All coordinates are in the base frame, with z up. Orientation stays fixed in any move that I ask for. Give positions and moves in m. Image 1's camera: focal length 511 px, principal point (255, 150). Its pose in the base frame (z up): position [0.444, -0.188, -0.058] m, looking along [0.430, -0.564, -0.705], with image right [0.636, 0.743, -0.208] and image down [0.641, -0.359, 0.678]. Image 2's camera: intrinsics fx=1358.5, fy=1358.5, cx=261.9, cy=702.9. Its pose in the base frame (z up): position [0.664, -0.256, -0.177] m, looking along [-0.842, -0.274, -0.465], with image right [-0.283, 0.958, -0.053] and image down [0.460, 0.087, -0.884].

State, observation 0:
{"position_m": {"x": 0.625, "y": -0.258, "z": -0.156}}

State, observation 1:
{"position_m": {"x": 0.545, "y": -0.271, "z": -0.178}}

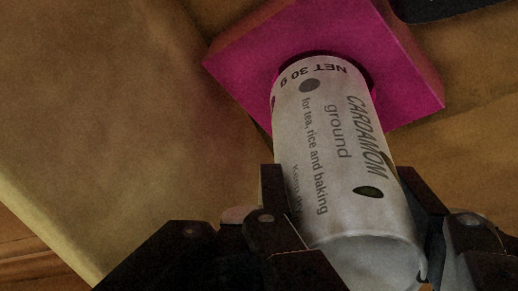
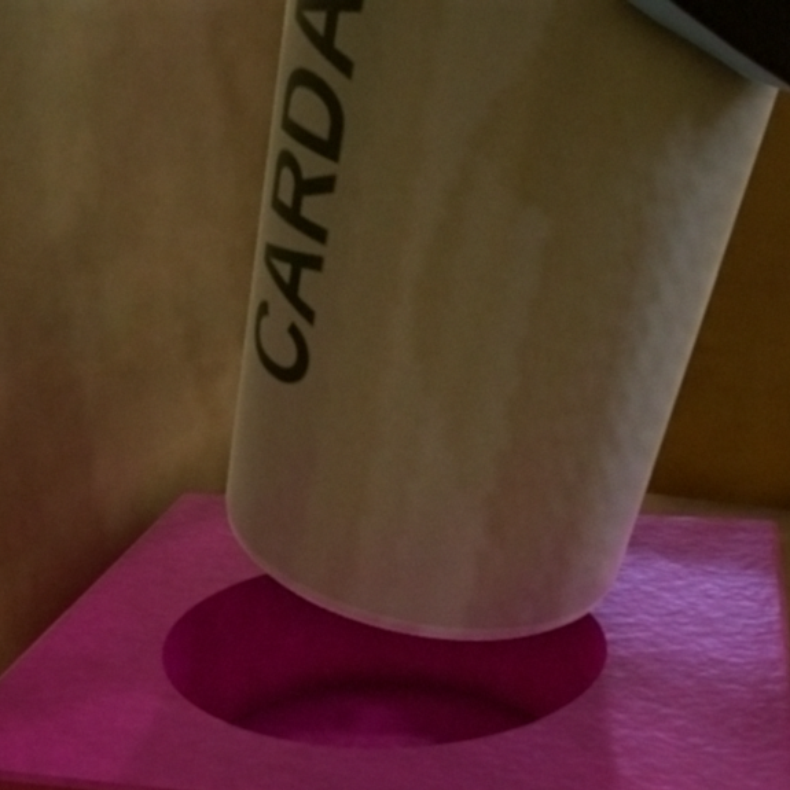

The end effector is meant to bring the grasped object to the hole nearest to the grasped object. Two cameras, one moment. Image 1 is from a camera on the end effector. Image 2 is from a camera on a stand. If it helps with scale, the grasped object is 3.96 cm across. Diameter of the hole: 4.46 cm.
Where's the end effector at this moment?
{"x": 0.545, "y": -0.271, "z": -0.178}
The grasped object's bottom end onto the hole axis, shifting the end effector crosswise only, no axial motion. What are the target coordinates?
{"x": 0.550, "y": -0.274, "z": -0.178}
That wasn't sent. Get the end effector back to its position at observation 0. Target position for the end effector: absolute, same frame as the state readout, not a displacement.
{"x": 0.625, "y": -0.258, "z": -0.156}
